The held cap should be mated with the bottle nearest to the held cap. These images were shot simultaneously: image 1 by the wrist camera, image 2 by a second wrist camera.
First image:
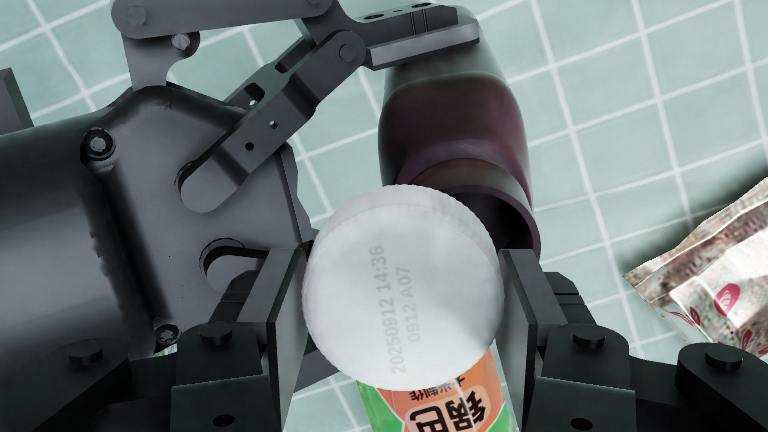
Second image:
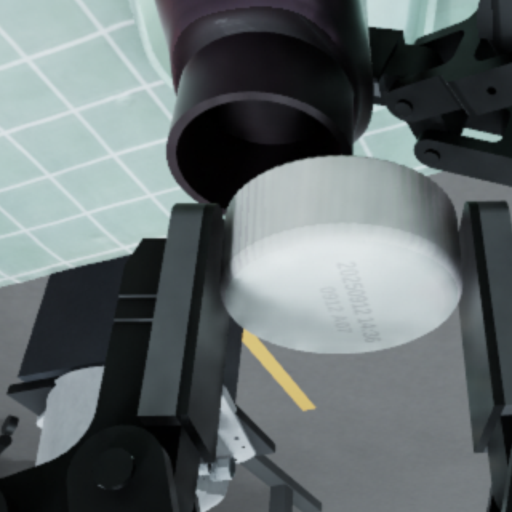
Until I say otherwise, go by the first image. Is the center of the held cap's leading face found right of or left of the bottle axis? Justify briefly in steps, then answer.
Leading end at (403, 274), bottle at (467, 252)
Gap along the axis ≈ 14.3 mm
Pushed straight on, it lands at (402, 244)
Its miss has a component of 63.7 px left
Scale that way ≈ 4.22 px/mm
Offset = 63.7 / 4.22 = 15.1 mm
Final answer: Left
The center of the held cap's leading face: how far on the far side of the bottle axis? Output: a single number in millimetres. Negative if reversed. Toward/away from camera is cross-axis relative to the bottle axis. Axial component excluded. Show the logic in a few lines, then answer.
The first image: leading end at (403, 274), bottle at (467, 252)
The second image: leading end at (342, 228), bottle at (261, 164)
Let g be the gap along the axis, d the offset away from the first image's camera, and s the offset to the right in the first image
s ≈ -15.1 mm
In the first image it looks 2.3 mm out along the axis: 0.47 g + 0.88 d + 0.08 s = 2.3
In the second image it looks 9.6 mm out along the axis: 0.71 g - 0.67 d + 0.2 s = 9.6
Solving: g = 14.3 mm, d = -3.7 mm
Final answer: -3.7
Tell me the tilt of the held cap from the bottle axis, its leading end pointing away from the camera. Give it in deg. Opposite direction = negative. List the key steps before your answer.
Leading end at (403, 274)
10 mm back along its center line: (402, 294)
If it were straight, that would be at (403, 298)
The difference has a component of 4.0 px towards the camera
At about 4.16 px/mm, that's 4.0 / 4.16 = 1.0 mm
Its back end leans asin(1.0 / 10) = 6° that way, so its leading end points away from the camera
Final answer: 6
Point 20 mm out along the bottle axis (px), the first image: (475, 295)
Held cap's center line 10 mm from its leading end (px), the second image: (343, 275)
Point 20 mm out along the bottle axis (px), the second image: (252, 246)
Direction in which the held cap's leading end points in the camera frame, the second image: [-0.07, -0.83, 0.55]
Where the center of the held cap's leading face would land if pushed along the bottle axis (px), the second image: (343, 171)
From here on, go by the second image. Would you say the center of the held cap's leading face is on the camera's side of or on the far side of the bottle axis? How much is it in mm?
0.4 mm to the far side
